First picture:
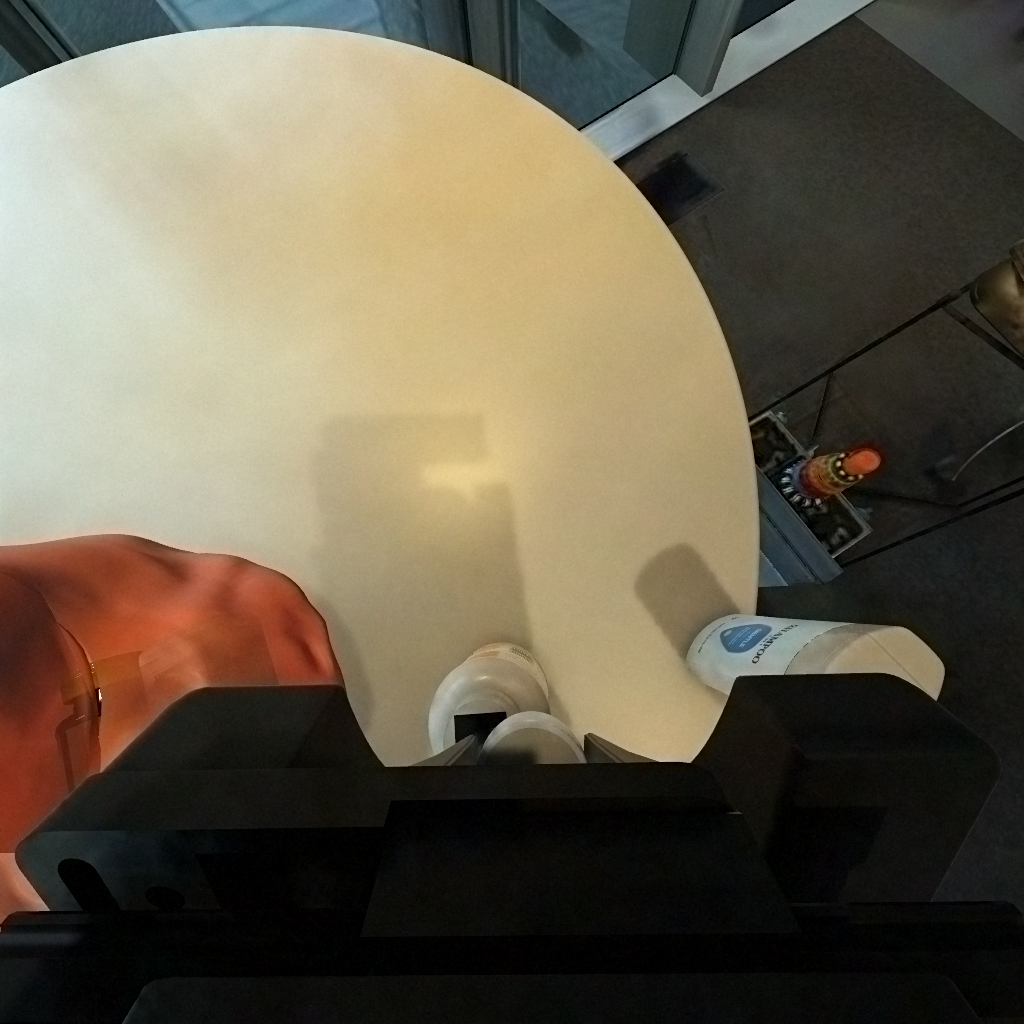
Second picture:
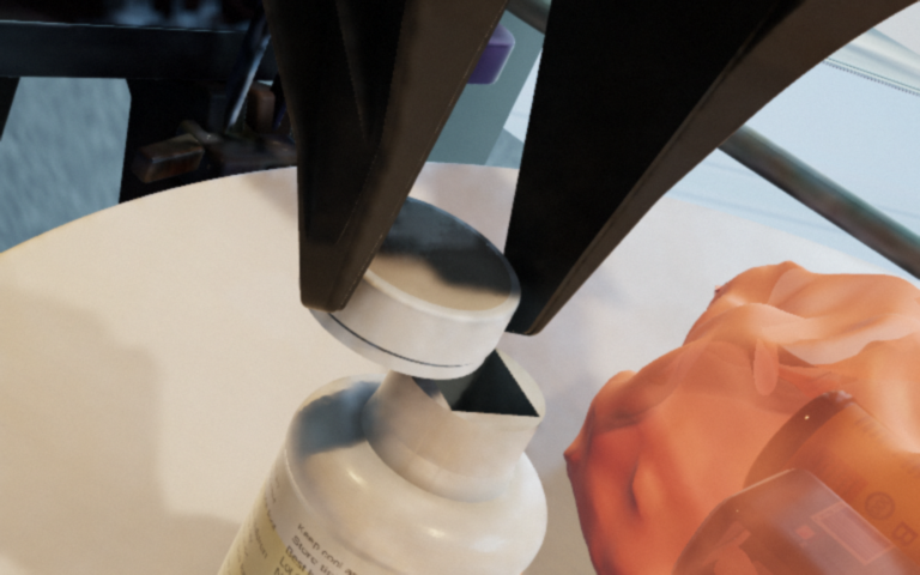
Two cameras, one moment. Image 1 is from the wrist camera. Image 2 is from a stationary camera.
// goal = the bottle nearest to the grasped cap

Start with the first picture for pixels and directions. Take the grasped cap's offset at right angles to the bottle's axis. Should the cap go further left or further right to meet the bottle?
left

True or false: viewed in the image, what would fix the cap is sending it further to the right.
False

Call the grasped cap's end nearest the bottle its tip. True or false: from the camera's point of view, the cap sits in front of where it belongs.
False
